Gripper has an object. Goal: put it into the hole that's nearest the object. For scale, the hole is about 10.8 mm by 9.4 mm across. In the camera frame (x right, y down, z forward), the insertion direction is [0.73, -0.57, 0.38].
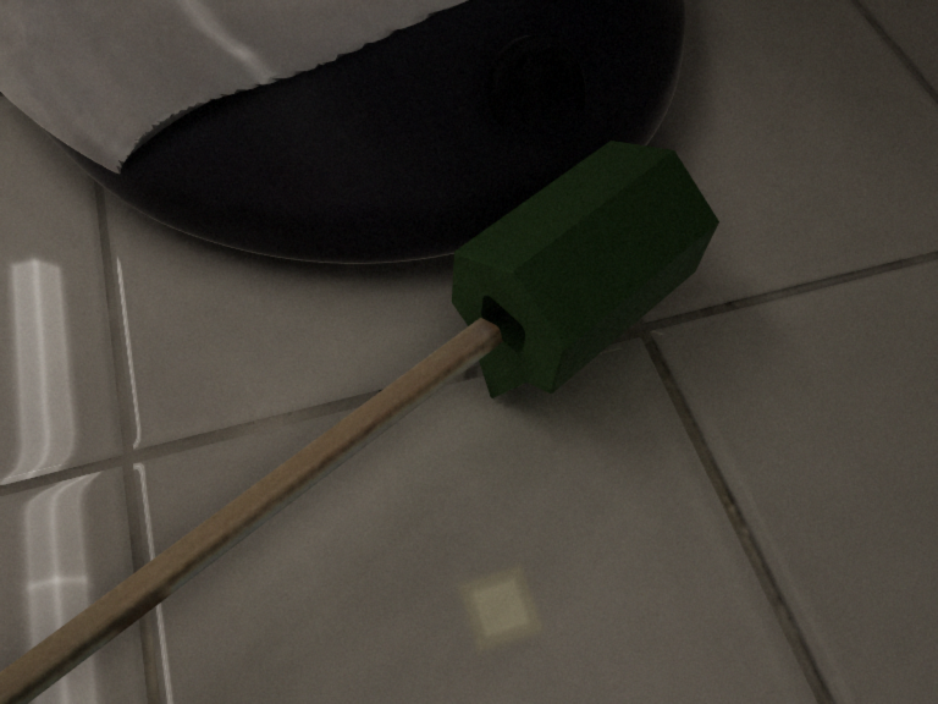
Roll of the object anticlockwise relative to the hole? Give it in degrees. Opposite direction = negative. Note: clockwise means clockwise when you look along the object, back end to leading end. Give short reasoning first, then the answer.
Across its leading end, its midline runs from [488, 321] to [493, 339]
Matched to the hole, that would run from [492, 323] to [489, 336]
So it's rolled about 26° anticlockwise
Answer: 26
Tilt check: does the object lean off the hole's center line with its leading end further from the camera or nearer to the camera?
Further
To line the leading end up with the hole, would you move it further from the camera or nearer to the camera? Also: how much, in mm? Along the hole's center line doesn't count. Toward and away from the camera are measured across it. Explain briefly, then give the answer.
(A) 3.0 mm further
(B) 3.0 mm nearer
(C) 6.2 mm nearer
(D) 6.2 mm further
Leading end at [490, 330], hole at [502, 324]
Gap along the axis ≈ 3.9 mm
Pushed straight in, it lands at [506, 317]
Its miss has a component of 7.4 px nearer to the camera
Scale that way ≈ 2.43 px/mm
Offset = 7.4 / 2.43 = 3.0 mm
Answer: A
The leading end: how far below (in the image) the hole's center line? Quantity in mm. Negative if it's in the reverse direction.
-0.5
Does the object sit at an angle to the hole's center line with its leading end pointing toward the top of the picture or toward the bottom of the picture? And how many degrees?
Down, 1°
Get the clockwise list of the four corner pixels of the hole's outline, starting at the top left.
[483, 290], [526, 329], [521, 357], [480, 319]
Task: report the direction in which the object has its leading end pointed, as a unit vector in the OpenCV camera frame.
[0.73, -0.55, 0.41]
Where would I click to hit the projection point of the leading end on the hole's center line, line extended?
[487, 336]
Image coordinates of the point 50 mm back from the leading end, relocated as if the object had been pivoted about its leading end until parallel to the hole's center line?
[252, 515]
